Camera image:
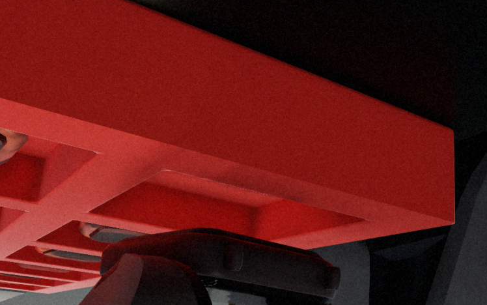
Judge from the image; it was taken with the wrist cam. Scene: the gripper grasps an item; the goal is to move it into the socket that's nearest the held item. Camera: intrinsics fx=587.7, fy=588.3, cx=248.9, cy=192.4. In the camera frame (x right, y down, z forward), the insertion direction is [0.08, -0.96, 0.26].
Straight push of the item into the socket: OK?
Not yet. Tilt the item's back end 2° right, pivoting on its leading end. Shift the item 22 mm away from the camera. Then push it straight in.
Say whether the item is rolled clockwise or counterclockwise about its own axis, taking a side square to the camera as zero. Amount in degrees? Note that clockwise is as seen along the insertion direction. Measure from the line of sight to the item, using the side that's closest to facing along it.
Clockwise, 32°
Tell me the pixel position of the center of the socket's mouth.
(219, 217)
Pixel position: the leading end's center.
(216, 242)
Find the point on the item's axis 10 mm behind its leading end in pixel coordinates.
(210, 291)
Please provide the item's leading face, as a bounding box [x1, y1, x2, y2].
[113, 219, 333, 257]
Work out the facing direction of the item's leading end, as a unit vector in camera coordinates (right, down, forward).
[0.12, -0.97, 0.23]
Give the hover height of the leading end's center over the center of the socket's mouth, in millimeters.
10 mm
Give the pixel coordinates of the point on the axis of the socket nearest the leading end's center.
(215, 258)
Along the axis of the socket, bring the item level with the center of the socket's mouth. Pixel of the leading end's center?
(221, 194)
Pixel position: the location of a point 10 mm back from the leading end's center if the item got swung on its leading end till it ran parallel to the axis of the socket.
(212, 291)
